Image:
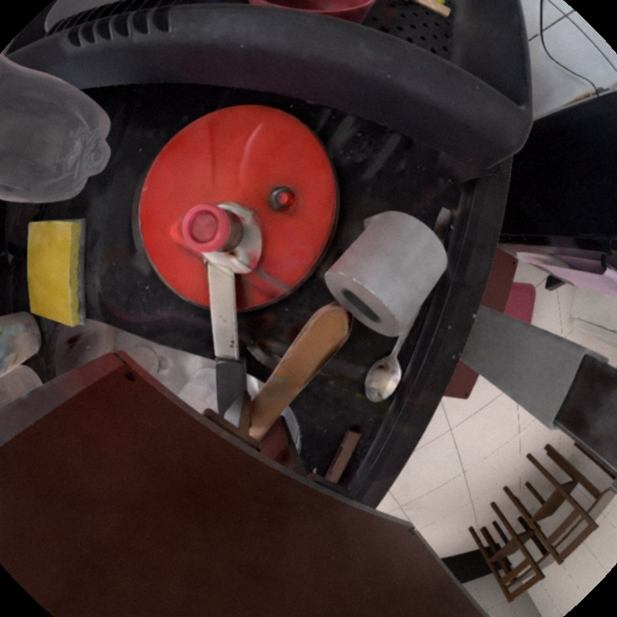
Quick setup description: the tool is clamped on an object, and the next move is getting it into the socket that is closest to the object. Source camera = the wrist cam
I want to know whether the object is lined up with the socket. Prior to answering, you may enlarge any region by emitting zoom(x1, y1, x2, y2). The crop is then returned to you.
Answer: zoom(270, 250, 470, 450)
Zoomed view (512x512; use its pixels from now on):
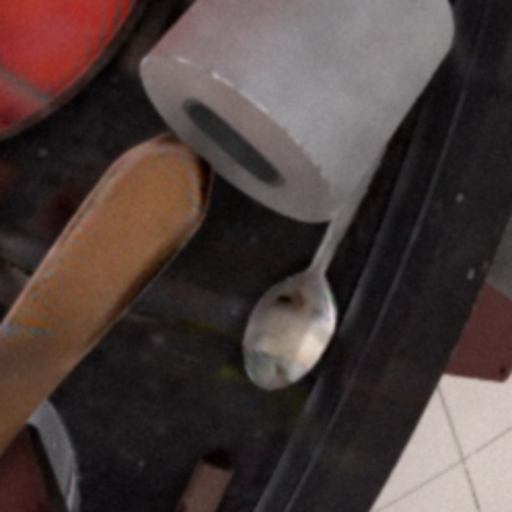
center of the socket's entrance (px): (233, 144)
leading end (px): (189, 151)
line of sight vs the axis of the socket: 72°
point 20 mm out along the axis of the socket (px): (182, 204)
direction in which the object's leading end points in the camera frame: [0.61, -0.76, 0.20]
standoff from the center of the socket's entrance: 5.6 mm
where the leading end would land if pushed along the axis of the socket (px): (203, 135)
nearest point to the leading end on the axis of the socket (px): (219, 160)
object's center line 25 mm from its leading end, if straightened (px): (128, 223)

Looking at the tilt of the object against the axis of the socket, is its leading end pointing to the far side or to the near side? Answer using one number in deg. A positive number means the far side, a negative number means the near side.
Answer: 1

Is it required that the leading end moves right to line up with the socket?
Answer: yes

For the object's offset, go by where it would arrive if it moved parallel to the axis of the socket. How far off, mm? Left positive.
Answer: 7.3 mm

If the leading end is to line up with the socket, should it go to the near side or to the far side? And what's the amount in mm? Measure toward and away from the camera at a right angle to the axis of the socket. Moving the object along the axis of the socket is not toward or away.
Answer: 11.1 mm to the near side

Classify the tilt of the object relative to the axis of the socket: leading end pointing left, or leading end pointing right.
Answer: left

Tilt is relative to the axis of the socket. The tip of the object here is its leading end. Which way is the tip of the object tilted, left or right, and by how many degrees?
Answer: Left, 3 degrees
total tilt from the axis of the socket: 3°
